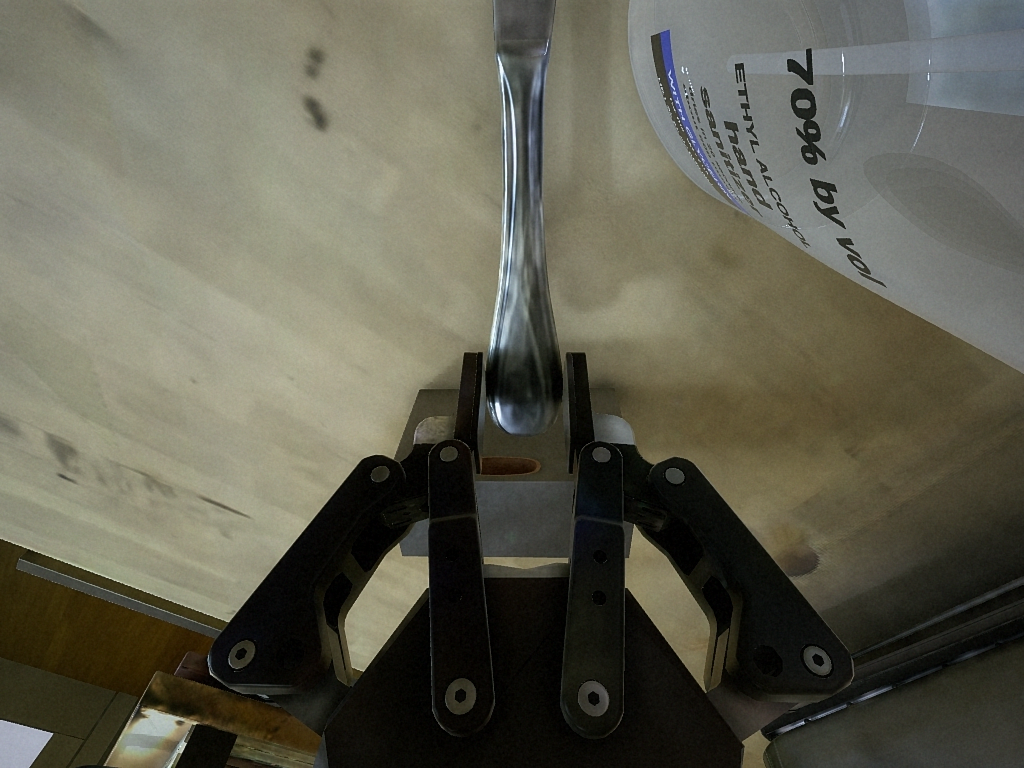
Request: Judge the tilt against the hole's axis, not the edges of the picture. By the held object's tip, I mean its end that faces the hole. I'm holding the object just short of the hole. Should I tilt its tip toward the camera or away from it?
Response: Away from the camera.
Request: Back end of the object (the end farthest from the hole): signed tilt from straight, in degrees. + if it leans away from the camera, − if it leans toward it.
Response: 7°
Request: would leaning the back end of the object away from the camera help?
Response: no
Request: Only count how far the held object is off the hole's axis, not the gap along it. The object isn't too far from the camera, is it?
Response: No, it isn't.
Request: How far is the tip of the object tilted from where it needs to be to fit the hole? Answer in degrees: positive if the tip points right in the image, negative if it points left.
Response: -2°
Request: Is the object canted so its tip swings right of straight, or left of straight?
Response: Left
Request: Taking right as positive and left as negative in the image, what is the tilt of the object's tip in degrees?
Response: -2°
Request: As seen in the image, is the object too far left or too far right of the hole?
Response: Too far right
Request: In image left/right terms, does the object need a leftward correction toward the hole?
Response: Yes
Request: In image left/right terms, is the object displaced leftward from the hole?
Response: No
